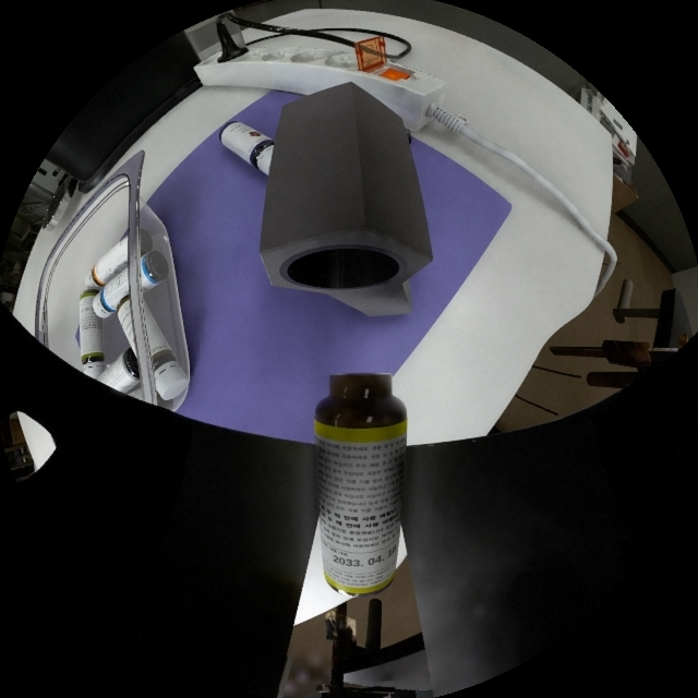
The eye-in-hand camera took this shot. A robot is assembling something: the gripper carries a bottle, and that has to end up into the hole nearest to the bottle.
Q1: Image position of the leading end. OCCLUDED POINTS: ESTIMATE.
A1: (360, 374)
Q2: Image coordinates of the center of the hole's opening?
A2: (343, 272)
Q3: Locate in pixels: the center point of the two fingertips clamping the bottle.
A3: (357, 459)
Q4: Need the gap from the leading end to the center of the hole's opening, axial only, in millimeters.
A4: 26 mm
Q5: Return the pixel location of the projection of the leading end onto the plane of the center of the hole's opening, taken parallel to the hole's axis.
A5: (356, 274)
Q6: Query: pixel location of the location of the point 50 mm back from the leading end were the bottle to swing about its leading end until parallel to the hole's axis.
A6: (365, 534)
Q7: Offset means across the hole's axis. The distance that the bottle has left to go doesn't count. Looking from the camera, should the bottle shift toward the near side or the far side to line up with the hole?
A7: Near side
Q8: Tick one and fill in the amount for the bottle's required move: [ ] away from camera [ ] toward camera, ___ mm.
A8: Toward camera, 2 mm
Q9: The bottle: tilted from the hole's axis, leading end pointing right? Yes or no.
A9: Yes
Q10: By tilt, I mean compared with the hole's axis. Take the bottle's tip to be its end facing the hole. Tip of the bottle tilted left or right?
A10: Right
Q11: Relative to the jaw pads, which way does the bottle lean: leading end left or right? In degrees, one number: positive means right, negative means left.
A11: -1
